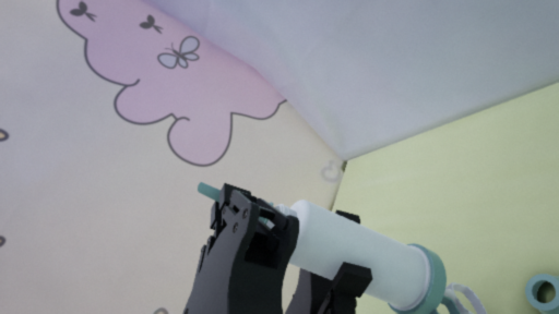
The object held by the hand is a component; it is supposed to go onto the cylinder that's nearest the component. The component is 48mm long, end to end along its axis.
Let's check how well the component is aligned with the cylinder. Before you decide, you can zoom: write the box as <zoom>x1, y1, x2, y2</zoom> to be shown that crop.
<zoom>170, 140, 310, 280</zoom>
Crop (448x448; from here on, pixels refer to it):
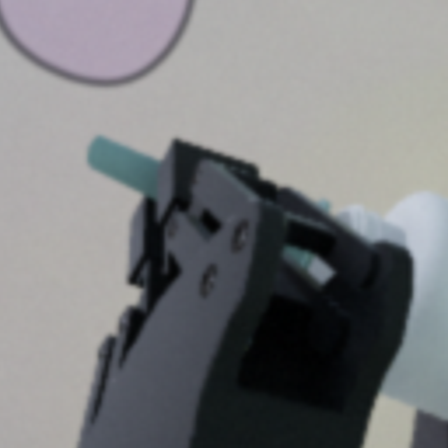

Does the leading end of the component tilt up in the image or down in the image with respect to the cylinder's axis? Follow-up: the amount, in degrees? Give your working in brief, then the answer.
Leading end at (306, 248)
30 mm back along its center line: (172, 187)
If it were straight, that would be at (171, 190)
The difference has a component of 3.0 px up in the image
At about 5.08 px/mm, that's 3.0 / 5.08 = 0.6 mm
Its tail end leans asin(0.6 / 30) = 1° that way, so its leading end points down in the image
So: Down, 1 deg

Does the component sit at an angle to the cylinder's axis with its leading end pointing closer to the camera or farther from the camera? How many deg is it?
Closer, 3 deg

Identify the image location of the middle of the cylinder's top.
(326, 257)

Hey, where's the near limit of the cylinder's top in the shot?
(341, 264)

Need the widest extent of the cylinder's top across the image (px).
116 px

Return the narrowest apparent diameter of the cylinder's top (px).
31 px

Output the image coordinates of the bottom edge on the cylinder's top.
(303, 312)

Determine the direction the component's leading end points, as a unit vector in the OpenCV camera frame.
[0.89, 0.44, 0.15]

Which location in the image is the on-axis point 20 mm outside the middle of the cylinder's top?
(238, 219)

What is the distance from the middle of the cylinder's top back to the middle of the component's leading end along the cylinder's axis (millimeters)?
4.7 mm

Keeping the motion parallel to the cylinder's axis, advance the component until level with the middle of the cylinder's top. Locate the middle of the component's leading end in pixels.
(326, 257)
